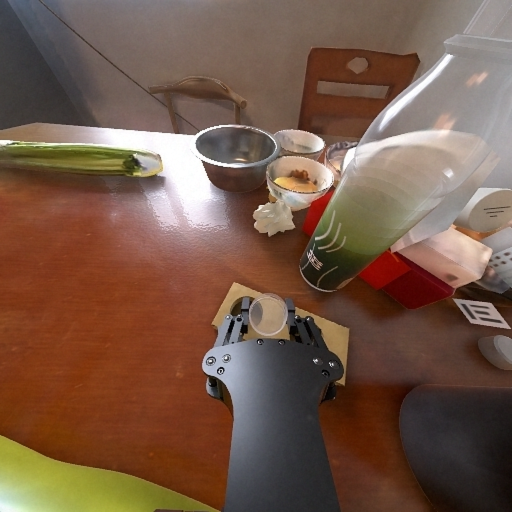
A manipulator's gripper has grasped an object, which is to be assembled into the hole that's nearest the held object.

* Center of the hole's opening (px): [246, 312]
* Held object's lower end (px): [267, 316]
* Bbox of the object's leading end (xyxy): [250, 299, 284, 335]
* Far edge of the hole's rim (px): [250, 296]
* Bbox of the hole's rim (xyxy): [229, 296, 263, 330]
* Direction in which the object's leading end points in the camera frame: [-0.01, 0.51, 0.86]
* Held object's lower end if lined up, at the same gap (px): [246, 306]
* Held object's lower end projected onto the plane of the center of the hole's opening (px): [265, 321]
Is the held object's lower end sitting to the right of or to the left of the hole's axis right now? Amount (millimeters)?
Right, 22.7 mm
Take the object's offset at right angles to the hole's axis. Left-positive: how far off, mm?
-22.7 mm
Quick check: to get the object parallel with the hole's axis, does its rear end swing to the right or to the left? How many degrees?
Right, 2.0°
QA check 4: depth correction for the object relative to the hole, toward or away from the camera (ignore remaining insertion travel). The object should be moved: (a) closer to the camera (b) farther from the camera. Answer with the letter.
b
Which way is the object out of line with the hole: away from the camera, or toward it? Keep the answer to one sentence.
It is out of line toward the camera.
